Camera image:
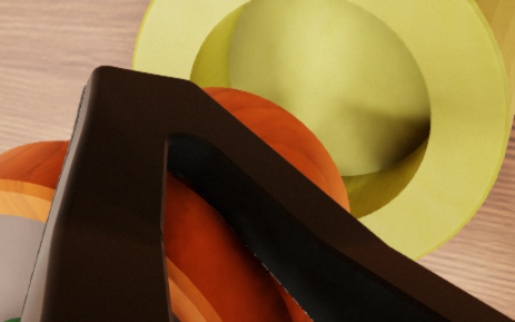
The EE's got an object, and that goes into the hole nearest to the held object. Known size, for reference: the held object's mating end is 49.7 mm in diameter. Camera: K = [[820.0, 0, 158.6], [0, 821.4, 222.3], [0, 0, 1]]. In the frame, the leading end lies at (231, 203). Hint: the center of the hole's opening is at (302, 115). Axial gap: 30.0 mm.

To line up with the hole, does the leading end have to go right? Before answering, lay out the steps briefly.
Leading end at (231, 203), hole at (302, 115)
Gap along the axis ≈ 30.0 mm
Pushed straight in, it lands at (282, 137)
Its miss has a component of 17.3 px left
Scale that way ≈ 4.77 px/mm
Offset = 17.3 / 4.77 = 3.6 mm
So: Yes
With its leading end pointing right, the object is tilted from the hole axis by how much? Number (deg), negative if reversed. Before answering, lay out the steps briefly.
Leading end at (231, 203)
20 mm back along its center line: (181, 256)
If it were straight, that would be at (187, 260)
The difference has a component of 6.8 px left
At about 5.87 px/mm, that's 6.8 / 5.87 = 1.2 mm
Its tail end leans asin(1.2 / 20) = 3° that way, so its leading end points right
So: 3
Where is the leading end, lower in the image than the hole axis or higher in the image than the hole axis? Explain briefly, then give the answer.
Leading end at (231, 203), hole at (302, 115)
Gap along the axis ≈ 30.0 mm
Pushed straight in, it lands at (282, 137)
Its miss has a component of 24.7 px down in the image
Scale that way ≈ 4.46 px/mm
Offset = 24.7 / 4.46 = 5.5 mm
So: Lower
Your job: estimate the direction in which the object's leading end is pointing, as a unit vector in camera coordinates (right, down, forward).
[0.47, -0.44, 0.76]
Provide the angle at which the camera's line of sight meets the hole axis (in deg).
28
